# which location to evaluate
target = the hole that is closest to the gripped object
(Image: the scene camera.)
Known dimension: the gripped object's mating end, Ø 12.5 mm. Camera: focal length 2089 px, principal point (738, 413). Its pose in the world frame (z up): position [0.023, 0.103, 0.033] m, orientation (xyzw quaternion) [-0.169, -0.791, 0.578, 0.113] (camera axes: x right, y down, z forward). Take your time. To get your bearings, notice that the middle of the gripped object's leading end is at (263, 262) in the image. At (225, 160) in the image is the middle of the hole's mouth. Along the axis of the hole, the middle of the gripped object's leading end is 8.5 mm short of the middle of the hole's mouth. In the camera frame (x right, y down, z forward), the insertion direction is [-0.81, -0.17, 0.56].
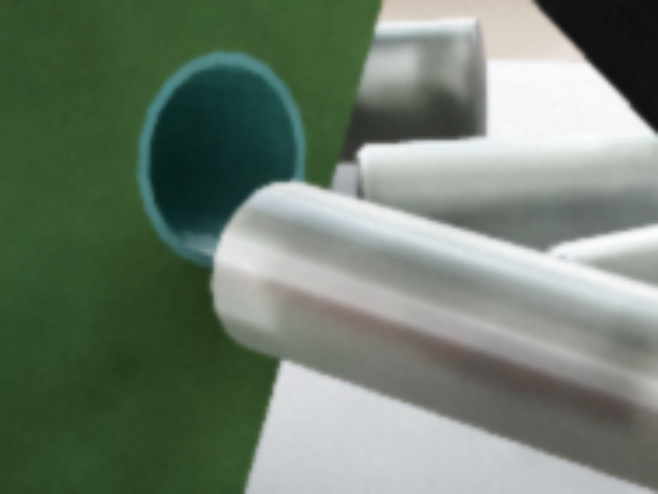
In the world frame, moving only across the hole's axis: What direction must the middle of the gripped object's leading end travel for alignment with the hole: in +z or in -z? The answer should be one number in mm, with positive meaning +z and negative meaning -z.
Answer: 5.9
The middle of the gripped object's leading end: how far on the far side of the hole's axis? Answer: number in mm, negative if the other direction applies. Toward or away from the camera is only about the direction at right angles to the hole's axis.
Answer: -2.5
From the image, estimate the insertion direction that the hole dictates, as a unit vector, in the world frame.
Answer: [0.51, -0.86, 0.00]
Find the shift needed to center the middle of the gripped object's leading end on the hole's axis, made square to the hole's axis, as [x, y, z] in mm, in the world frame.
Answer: [-3.9, -2.3, 5.9]
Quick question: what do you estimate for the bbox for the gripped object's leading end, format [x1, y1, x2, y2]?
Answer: [196, 177, 326, 345]
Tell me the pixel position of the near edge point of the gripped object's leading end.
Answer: (199, 253)
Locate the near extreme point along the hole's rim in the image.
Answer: (149, 146)
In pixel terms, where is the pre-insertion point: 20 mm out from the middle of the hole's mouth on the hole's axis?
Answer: (417, 188)
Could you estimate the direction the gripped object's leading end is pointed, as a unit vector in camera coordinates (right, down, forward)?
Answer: [-0.82, -0.26, 0.51]
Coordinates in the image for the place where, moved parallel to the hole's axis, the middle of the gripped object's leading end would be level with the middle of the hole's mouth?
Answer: (185, 247)
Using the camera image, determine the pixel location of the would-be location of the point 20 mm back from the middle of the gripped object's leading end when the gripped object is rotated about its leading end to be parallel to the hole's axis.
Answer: (467, 299)
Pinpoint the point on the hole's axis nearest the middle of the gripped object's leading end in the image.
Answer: (303, 171)
